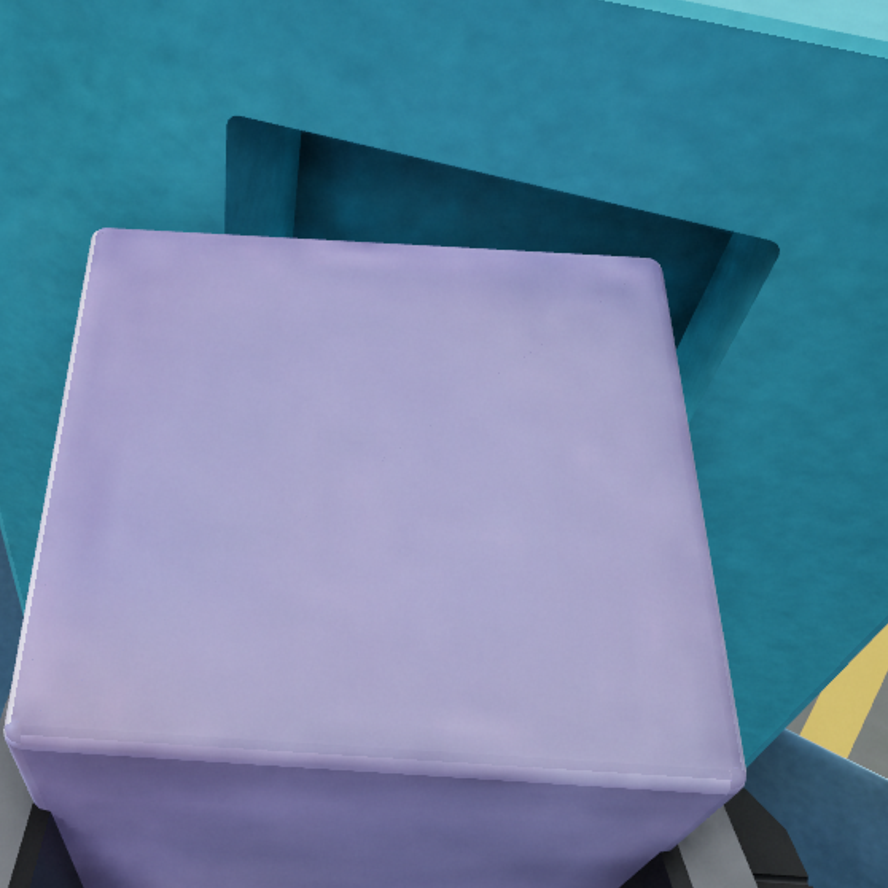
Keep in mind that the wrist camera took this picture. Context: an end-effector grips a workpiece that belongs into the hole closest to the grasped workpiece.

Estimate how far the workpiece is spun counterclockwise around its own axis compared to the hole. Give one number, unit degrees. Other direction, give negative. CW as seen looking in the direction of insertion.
0

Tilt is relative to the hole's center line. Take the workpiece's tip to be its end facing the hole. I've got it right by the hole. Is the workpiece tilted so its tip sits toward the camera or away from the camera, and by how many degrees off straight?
Tip toward the camera, 2°

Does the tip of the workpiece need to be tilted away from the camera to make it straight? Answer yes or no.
yes

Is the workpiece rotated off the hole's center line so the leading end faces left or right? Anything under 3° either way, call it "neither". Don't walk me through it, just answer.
Left

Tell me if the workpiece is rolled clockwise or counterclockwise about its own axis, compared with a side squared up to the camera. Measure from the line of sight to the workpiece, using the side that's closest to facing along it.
Clockwise

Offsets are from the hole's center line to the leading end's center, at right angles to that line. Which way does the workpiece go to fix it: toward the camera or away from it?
Toward the camera, 1.4 mm.

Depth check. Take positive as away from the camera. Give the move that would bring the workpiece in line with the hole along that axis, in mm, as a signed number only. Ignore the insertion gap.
-1.4

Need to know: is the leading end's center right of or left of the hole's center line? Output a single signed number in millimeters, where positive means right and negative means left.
-8.3

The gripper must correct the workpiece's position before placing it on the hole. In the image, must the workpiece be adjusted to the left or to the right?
To the right

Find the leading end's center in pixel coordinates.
(347, 415)

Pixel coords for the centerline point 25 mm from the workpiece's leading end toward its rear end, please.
(342, 617)

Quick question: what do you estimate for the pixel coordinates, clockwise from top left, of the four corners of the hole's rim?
(226, 112), (785, 243), (606, 575), (220, 463)

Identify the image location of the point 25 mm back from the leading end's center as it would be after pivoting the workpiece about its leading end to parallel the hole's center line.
(273, 596)

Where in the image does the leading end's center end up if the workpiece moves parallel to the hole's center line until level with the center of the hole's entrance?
(370, 360)

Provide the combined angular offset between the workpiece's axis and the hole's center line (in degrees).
16
